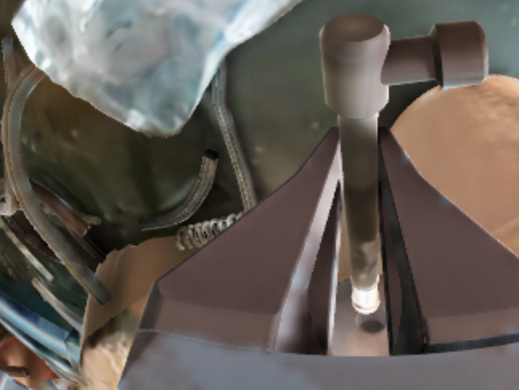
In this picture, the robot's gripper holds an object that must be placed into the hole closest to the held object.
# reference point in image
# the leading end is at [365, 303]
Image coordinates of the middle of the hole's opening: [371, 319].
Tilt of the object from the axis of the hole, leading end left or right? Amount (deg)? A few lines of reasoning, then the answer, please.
Leading end at [365, 303]
50 mm back along its center line: [363, 258]
If it were straight, that would be at [364, 257]
The difference has a component of 0.9 px left
At about 2.51 px/mm, that's 0.9 / 2.51 = 0.4 mm
Its back end leans asin(0.4 / 50) = 0° that way
=> 0°

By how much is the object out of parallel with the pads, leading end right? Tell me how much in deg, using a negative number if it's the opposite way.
0

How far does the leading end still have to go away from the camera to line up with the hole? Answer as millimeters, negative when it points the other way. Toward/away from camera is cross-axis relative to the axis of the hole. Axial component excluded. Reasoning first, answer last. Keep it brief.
Leading end at [365, 303], hole at [371, 319]
Gap along the axis ≈ 25.3 mm
Pushed straight in, it lands at [366, 319]
Its miss has a component of 0.2 px farther from the camera
Scale that way ≈ 1.59 px/mm
Offset = 0.2 / 1.59 = 0.1 mm
=> -0.1

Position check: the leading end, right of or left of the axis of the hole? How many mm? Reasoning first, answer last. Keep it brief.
Leading end at [365, 303], hole at [371, 319]
Gap along the axis ≈ 25.3 mm
Pushed straight in, it lands at [366, 319]
Its miss has a component of 5.5 px left
Scale that way ≈ 1.84 px/mm
Offset = 5.5 / 1.84 = 3.0 mm
=> Left, 3.0 mm

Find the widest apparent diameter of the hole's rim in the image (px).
32 px

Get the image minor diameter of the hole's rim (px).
28 px

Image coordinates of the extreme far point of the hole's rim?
[371, 305]

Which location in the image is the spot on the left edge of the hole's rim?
[355, 319]
